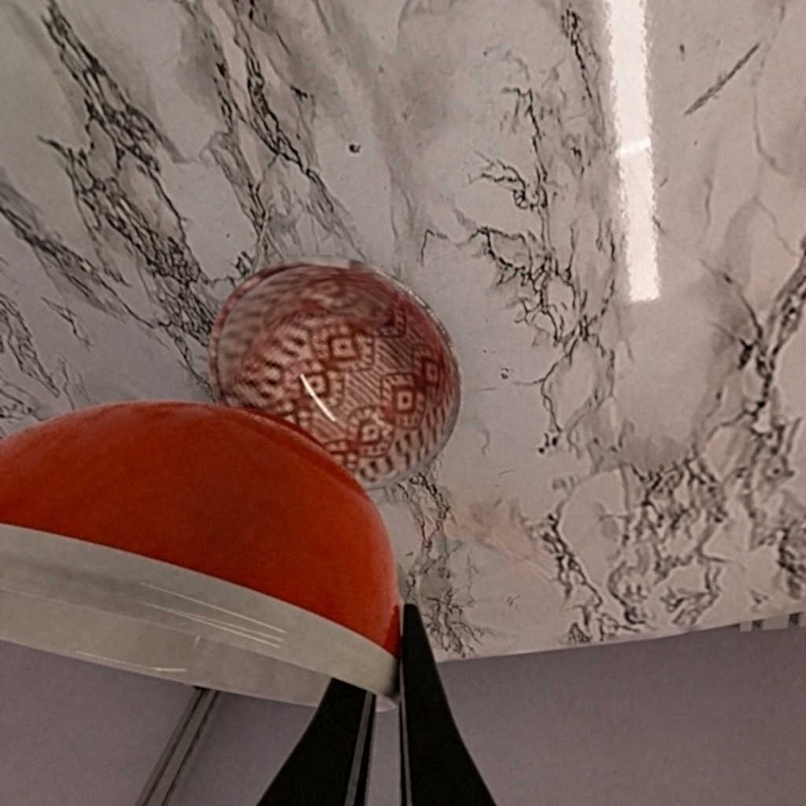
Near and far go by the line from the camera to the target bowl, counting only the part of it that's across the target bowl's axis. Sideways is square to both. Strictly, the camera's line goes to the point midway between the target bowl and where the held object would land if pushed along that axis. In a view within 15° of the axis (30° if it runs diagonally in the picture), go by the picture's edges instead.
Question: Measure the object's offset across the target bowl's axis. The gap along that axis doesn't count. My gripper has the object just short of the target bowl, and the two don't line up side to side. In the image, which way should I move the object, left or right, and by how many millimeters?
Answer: Right, 7.4 mm
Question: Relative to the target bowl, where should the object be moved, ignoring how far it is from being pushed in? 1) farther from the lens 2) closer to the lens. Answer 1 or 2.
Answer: 2
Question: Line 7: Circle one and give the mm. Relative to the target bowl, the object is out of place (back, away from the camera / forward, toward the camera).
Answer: Back, away from the camera, 14.1 mm
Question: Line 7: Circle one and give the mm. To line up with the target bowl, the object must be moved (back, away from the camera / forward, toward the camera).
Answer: Forward, toward the camera, 14.1 mm
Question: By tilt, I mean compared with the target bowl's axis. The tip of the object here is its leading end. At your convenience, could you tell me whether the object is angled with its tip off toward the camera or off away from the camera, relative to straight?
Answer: Toward
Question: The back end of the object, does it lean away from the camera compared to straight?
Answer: Yes
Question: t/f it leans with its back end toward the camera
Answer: false
